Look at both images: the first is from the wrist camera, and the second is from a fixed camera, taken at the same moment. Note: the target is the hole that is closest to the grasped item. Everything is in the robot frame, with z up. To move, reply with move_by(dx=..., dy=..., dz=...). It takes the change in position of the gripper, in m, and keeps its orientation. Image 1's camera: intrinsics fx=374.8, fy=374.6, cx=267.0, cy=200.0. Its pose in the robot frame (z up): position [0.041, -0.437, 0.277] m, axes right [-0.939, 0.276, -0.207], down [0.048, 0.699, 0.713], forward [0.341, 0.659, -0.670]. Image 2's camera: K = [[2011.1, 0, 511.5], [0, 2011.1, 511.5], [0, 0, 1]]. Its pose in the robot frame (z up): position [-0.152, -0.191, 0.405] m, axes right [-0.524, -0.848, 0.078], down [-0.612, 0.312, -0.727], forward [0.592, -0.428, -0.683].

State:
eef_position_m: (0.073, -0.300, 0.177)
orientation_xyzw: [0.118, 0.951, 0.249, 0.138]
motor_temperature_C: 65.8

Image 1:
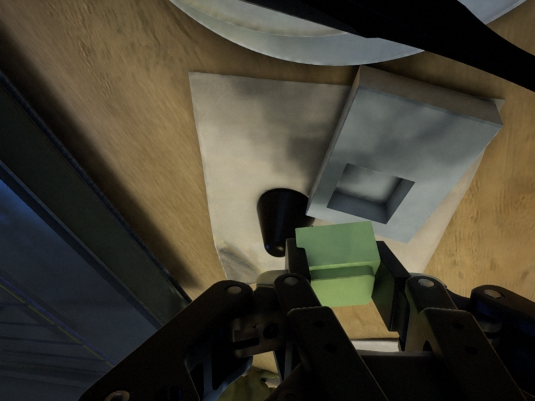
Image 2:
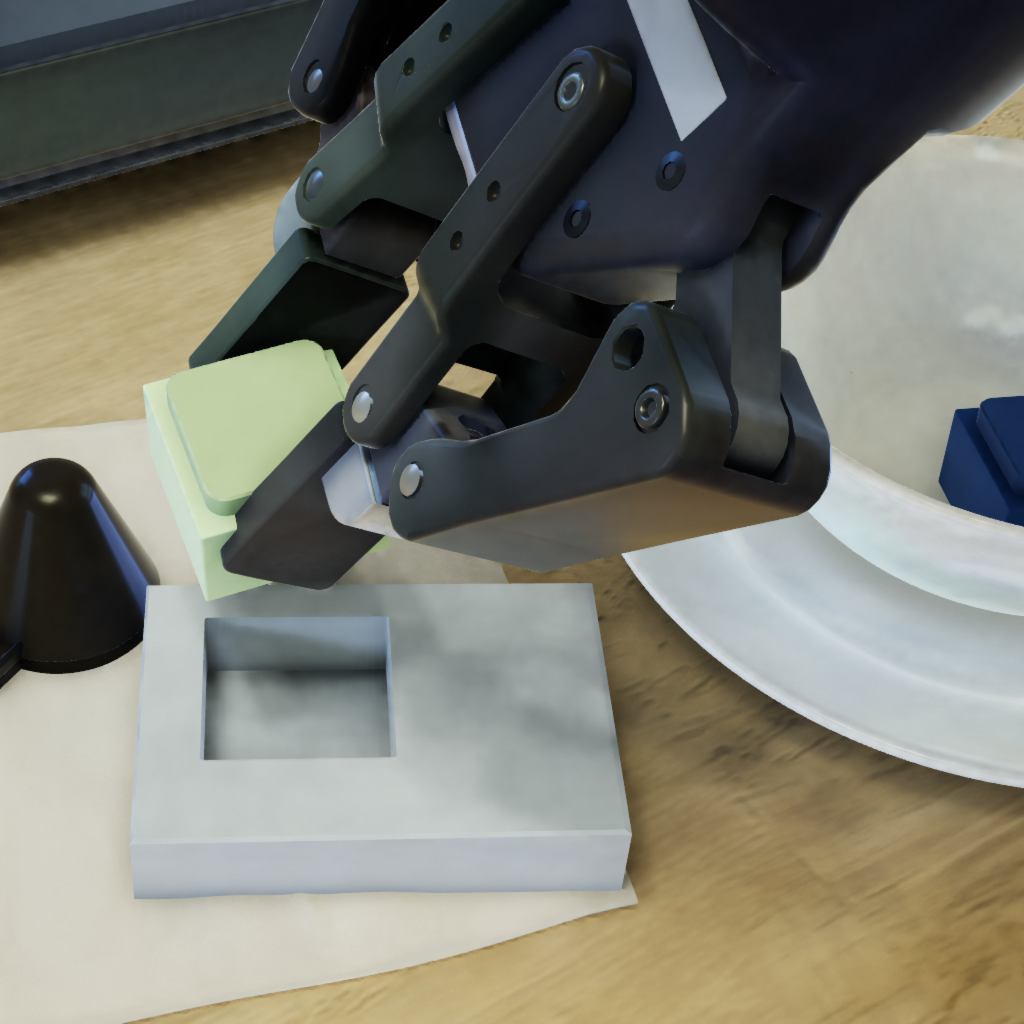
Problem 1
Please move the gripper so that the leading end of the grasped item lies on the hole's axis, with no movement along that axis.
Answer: move_by(dx=-0.014, dy=0.002, dz=0.000)

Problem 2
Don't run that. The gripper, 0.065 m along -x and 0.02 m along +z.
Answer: move_by(dx=-0.065, dy=0.000, dz=0.020)

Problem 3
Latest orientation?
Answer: [0.118, 0.951, 0.249, 0.138]
